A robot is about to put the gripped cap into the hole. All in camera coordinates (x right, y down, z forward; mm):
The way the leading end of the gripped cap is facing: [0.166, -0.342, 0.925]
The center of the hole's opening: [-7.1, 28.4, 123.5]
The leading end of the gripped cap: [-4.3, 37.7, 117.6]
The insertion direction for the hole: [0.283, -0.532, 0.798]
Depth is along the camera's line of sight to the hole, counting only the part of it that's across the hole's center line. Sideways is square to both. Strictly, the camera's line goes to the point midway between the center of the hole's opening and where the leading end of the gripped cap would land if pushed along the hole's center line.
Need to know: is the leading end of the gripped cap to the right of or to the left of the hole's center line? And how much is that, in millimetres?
7 mm right

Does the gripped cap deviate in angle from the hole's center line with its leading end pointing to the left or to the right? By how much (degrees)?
2.3° left

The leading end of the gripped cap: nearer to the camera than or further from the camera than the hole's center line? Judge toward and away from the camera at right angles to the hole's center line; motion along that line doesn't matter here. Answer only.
further

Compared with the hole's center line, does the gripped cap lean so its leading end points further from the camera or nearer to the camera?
further
